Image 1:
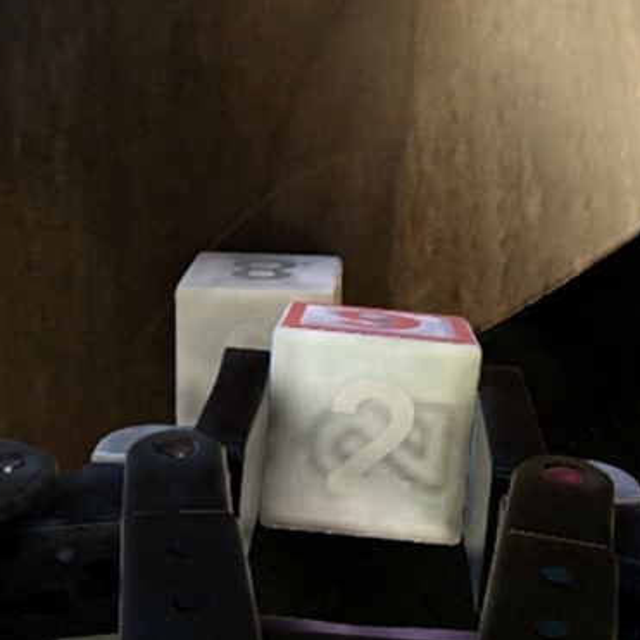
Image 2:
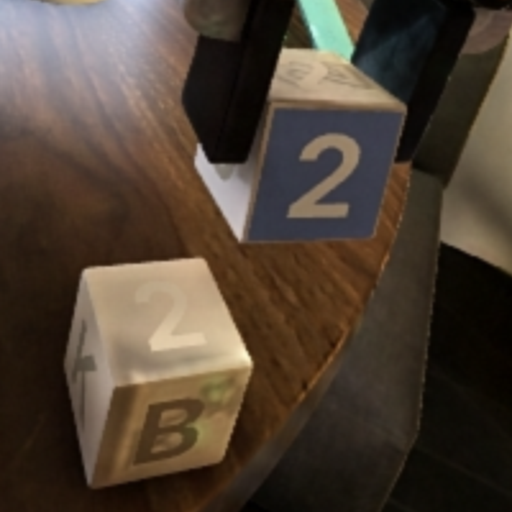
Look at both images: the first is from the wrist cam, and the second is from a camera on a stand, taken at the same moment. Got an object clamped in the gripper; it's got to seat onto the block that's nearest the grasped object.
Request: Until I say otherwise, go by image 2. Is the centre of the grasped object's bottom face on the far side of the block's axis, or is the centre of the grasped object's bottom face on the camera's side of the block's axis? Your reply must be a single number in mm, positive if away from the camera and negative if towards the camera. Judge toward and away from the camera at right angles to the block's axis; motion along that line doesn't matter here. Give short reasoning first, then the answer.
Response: Image 2: leading end at (278, 201), block at (164, 313)
Image 1: leading end at (369, 397), block at (254, 365)
Let g be the gap along the axis, d the offset away from image 2's camera, and s the offset to the right in image 2
s ≈ 16.3 mm
In image 2 it looks 27.0 mm out along the axis: 0.7 g + 0.71 d - 0.05 s = 27.0
In image 1 it looks -1.3 mm out along the axis: 0.32 g - 0.91 d + 0.25 s = -1.3
Solving: g = 24.9 mm, d = 14.7 mm
Answer: +14.7
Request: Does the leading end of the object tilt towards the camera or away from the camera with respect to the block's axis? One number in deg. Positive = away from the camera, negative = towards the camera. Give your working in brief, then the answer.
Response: If it were straight, the object would be seen about 54° from end-on
It's seen about 61° from end-on
Its tail end leans 61 - 54 = 7° away from the camera, so its leading end points towards the camera
Answer: -7
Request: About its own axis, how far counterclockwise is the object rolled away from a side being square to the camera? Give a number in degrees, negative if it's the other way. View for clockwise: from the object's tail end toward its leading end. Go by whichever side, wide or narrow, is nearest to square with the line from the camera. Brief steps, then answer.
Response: Across its leading end, its midline runs from (213, 202) to (339, 200)
Square to the camera, that would run from (211, 182) to (348, 220)
So it's rolled about 31° counterclockwise
Answer: +31
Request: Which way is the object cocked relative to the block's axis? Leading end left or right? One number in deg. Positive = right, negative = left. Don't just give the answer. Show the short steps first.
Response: Leading end at (278, 201)
20 mm back along its center line: (297, 115)
If it were straight, that would be at (303, 121)
The difference has a component of 6.9 px left
At about 5.02 px/mm, that's 6.9 / 5.02 = 1.4 mm
Its tail end leans asin(1.4 / 20) = 4° that way, so its leading end points right
Answer: +4
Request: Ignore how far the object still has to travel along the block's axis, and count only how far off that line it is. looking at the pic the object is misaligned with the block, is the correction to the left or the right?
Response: to the left
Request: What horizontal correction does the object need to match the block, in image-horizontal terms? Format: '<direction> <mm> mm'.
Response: left 16.3 mm
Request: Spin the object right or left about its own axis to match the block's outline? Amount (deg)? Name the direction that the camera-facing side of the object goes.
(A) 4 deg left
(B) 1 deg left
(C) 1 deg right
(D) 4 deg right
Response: D
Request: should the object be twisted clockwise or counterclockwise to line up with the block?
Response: counterclockwise
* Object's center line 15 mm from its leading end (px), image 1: (369, 416)
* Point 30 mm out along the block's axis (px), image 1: (235, 422)
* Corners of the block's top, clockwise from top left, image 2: (81, 266), (205, 254), (256, 365), (113, 387)
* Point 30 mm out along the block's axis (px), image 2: (194, 197)
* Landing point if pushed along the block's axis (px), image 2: (250, 290)
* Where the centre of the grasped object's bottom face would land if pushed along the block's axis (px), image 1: (372, 352)
